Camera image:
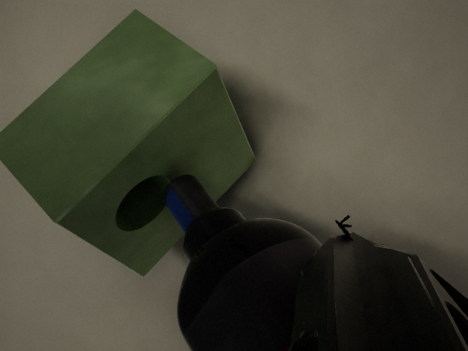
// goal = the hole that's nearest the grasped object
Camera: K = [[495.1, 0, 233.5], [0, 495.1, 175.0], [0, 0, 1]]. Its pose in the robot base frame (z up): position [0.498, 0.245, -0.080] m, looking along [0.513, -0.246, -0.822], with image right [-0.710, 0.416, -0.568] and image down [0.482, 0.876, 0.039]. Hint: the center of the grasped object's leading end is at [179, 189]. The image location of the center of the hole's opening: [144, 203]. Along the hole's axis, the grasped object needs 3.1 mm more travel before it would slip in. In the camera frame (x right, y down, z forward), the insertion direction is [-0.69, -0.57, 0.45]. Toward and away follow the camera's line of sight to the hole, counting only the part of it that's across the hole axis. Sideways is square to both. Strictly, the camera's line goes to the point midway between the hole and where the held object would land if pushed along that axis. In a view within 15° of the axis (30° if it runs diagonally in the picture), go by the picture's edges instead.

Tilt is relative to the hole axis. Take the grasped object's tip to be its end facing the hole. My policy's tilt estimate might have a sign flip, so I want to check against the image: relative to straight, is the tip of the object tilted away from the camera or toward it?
The tip is tilted away from the camera.
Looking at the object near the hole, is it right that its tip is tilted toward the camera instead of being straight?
No
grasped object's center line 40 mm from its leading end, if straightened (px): [296, 294]
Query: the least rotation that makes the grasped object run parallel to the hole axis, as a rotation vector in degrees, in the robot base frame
[-10, -5, 4]
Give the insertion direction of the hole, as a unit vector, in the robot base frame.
[0.45, -0.89, 0.00]
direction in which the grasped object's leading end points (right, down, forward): [-0.54, -0.62, 0.57]
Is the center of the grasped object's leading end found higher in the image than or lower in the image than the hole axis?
higher
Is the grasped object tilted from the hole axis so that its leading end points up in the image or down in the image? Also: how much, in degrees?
up, 9 deg
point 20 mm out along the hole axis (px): [196, 254]
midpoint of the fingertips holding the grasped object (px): [301, 327]
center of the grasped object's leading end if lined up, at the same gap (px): [152, 211]
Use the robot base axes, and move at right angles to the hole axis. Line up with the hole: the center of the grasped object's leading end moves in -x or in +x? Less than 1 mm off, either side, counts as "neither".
+x
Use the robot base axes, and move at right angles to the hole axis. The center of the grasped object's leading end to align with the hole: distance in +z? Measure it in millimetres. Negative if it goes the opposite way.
6.5
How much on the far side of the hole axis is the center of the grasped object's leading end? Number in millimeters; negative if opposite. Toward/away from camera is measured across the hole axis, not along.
2.4
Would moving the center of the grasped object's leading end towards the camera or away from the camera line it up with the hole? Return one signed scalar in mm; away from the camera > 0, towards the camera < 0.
-2.4
